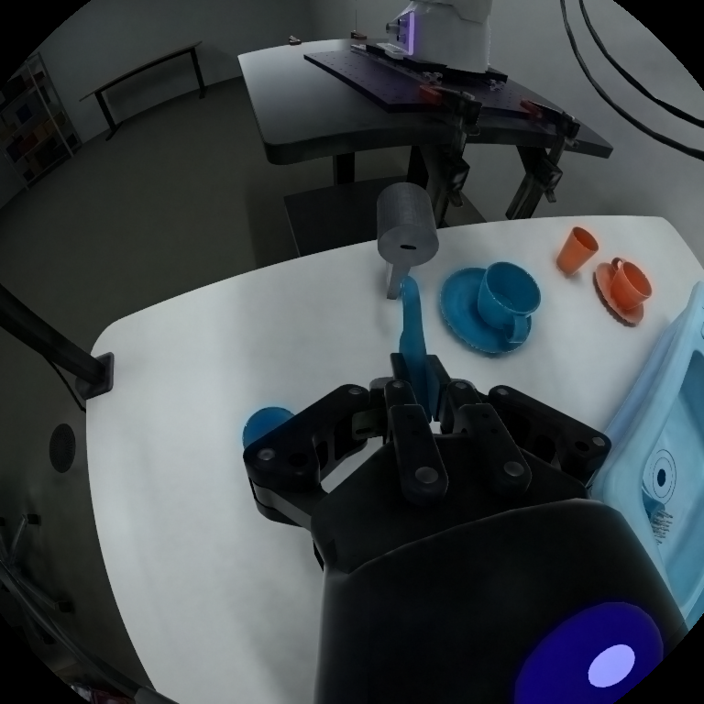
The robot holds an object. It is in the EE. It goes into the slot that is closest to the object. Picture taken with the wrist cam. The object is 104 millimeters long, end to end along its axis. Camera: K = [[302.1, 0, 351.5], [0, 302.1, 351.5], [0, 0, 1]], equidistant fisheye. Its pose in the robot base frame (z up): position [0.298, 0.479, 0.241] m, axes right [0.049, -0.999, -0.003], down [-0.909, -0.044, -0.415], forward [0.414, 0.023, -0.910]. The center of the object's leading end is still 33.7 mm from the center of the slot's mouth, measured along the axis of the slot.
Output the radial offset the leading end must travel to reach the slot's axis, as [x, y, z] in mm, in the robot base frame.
[0.0, -2.7, -4.6]
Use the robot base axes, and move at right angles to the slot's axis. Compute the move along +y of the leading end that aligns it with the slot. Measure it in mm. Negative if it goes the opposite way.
-2.7
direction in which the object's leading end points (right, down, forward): [0.05, -0.85, 0.52]
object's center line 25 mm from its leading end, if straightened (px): (410, 306)
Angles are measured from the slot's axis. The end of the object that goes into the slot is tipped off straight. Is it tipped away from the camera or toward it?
away
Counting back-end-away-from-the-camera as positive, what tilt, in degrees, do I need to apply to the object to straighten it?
6.8 degrees
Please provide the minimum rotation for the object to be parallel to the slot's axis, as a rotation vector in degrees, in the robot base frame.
[0, -7, 0]
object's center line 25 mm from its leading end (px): (411, 304)
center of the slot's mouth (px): (408, 247)
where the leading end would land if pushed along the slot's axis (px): (405, 242)
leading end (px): (408, 276)
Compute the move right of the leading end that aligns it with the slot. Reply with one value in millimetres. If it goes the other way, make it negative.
1.7
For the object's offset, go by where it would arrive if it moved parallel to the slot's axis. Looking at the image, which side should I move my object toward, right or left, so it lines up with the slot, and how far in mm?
Right, 1.7 mm
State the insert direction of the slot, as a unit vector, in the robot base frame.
[1.00, 0.00, 0.00]
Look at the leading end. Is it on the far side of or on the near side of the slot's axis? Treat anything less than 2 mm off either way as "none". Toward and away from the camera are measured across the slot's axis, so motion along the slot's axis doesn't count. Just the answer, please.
near side
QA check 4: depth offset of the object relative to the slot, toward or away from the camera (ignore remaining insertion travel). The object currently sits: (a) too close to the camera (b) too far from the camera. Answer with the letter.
a
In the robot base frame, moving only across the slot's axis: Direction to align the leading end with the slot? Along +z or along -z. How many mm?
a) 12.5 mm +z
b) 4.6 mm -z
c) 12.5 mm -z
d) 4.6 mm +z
b
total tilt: 7.0°
